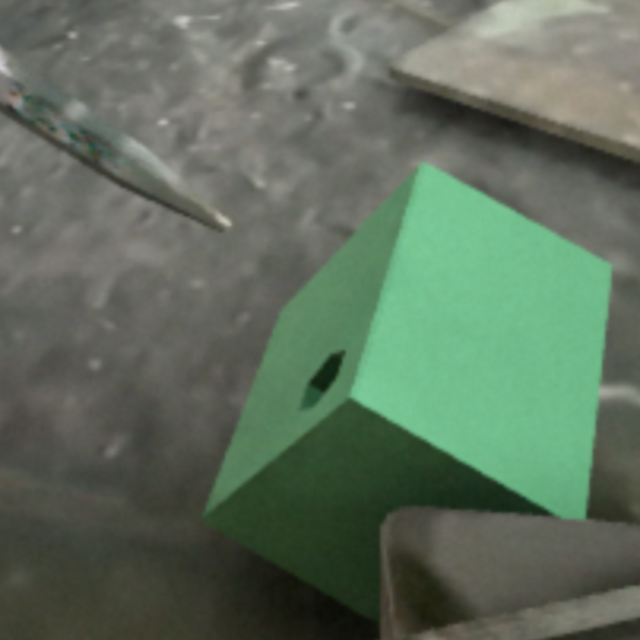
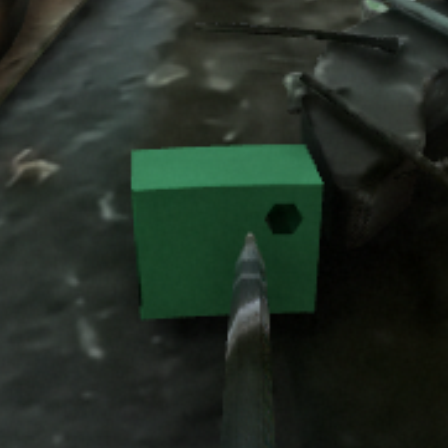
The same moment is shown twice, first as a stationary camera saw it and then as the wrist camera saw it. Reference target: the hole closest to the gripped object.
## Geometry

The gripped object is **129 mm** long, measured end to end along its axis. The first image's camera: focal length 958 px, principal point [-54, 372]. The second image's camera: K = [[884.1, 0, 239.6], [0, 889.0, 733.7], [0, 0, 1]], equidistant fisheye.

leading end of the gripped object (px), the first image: [227, 228]
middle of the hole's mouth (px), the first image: [321, 380]
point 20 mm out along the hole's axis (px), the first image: [154, 285]
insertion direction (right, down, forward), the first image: [0.86, 0.50, -0.06]
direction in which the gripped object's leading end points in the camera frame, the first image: [0.82, 0.57, -0.12]
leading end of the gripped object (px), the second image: [250, 235]
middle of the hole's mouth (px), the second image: [283, 219]
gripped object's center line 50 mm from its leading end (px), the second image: [251, 389]
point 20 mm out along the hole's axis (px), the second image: [298, 262]
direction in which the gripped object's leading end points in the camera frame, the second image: [0.01, -0.85, 0.53]
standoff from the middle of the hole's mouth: 16.2 mm
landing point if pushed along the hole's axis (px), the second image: [241, 202]
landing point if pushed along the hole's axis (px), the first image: [362, 304]

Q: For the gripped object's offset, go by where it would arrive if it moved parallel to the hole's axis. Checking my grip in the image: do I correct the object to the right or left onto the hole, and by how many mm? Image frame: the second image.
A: Right, 7.1 mm

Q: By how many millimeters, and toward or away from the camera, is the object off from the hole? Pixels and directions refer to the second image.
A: 6.2 mm toward the camera.

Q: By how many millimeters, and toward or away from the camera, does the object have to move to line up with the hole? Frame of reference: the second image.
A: 6.2 mm away from the camera.

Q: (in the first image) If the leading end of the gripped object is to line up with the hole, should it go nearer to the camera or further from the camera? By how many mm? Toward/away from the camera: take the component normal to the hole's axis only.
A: nearer, 3.3 mm
